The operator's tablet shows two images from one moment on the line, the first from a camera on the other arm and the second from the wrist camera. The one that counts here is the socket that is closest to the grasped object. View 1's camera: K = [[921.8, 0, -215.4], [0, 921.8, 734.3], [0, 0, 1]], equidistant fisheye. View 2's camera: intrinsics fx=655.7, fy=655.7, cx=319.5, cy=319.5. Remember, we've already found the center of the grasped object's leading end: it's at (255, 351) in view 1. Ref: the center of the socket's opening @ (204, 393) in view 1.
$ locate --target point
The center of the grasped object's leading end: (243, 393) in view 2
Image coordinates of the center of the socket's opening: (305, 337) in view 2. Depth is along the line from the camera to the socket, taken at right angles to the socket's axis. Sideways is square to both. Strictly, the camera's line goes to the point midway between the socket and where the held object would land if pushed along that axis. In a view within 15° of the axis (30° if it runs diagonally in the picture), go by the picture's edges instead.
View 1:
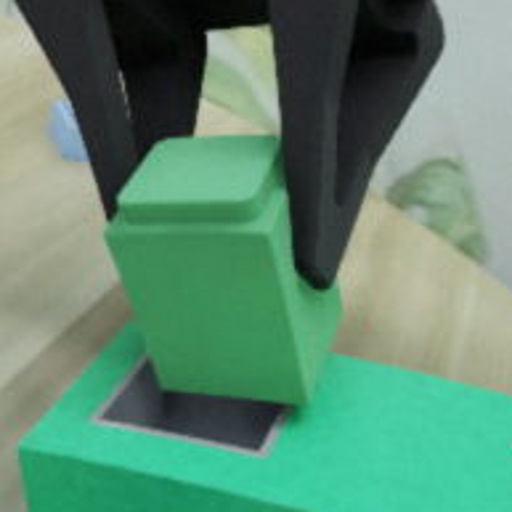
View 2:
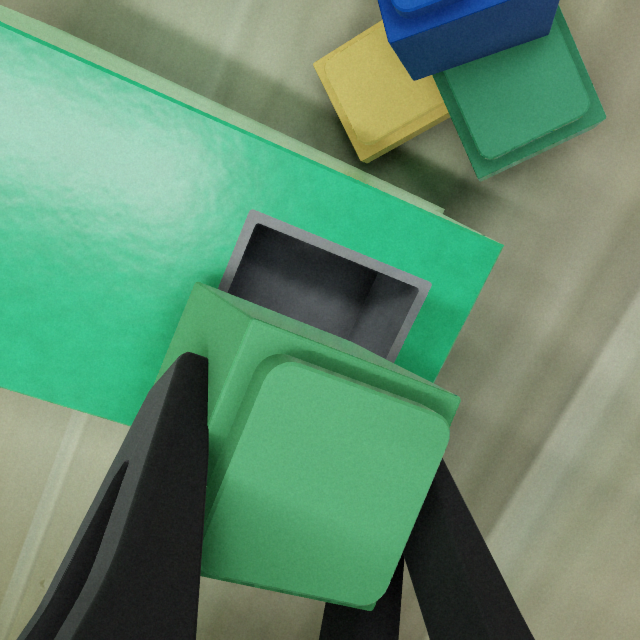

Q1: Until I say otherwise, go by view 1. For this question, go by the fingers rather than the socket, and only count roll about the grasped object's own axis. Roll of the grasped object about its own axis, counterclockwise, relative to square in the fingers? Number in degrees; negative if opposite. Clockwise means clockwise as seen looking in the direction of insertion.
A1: 0
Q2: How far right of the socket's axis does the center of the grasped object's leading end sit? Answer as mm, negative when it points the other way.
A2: +11.0
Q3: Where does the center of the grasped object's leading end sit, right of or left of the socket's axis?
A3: right
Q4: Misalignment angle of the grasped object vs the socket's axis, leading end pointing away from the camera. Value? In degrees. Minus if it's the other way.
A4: +9
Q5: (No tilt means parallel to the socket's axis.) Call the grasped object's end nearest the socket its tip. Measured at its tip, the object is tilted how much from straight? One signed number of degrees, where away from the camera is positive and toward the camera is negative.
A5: +9°
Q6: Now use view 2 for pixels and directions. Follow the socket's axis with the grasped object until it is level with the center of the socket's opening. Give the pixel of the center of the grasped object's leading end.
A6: (242, 382)
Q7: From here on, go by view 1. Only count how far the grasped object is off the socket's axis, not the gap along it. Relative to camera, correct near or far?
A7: Near
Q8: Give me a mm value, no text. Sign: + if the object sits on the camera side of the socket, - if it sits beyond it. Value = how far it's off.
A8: -9.6
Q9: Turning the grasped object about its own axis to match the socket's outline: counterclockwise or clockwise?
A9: counterclockwise
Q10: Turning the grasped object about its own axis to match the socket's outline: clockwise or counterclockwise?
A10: counterclockwise
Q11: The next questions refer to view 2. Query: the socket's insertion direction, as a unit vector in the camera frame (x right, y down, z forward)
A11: [-0.16, -0.32, 0.94]
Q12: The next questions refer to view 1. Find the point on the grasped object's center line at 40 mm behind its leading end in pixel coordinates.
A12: (205, 180)
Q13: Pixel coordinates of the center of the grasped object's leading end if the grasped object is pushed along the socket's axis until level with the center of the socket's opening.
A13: (256, 372)
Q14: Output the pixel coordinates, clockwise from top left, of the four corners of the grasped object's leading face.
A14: (209, 303), (344, 313), (308, 409), (161, 392)
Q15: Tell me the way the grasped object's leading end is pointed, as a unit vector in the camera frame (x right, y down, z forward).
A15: [0.51, 0.51, 0.69]
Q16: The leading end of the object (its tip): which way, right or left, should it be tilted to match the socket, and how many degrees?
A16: Left, 11°
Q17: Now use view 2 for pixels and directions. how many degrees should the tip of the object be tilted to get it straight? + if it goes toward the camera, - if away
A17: +6°
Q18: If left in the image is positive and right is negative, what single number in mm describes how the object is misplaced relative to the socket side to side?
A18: +13.3 mm
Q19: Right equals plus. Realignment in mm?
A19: 13.3 mm
